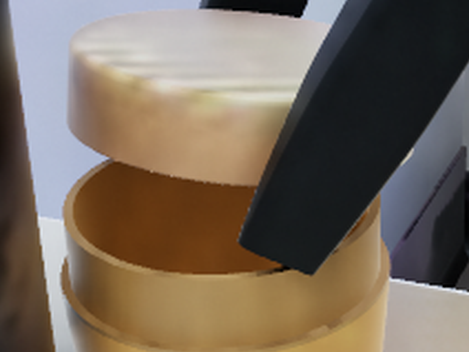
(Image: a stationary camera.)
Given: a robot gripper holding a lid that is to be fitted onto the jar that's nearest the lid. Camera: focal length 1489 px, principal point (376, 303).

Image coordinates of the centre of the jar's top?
(222, 199)
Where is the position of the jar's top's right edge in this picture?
(381, 191)
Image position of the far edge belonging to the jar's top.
(220, 131)
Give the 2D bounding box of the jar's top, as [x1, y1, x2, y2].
[63, 132, 380, 279]
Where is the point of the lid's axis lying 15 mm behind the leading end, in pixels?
(247, 60)
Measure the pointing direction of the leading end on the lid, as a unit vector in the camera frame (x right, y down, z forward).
[-0.11, 0.92, 0.39]
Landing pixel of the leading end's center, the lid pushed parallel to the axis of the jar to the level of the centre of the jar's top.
(244, 175)
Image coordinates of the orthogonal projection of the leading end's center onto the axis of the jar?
(220, 153)
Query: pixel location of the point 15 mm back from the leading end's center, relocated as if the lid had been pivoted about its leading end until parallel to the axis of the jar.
(238, 63)
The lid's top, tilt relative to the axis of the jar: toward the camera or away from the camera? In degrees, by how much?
away, 7.9°
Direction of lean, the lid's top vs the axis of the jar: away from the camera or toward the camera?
away
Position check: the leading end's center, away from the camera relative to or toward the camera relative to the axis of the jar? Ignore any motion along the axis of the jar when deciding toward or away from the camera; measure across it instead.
away
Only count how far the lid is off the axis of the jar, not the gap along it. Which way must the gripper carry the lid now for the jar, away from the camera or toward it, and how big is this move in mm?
Toward the camera, 11 mm.
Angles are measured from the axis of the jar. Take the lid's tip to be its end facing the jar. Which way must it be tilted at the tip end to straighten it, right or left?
right
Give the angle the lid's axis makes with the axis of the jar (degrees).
10.4°
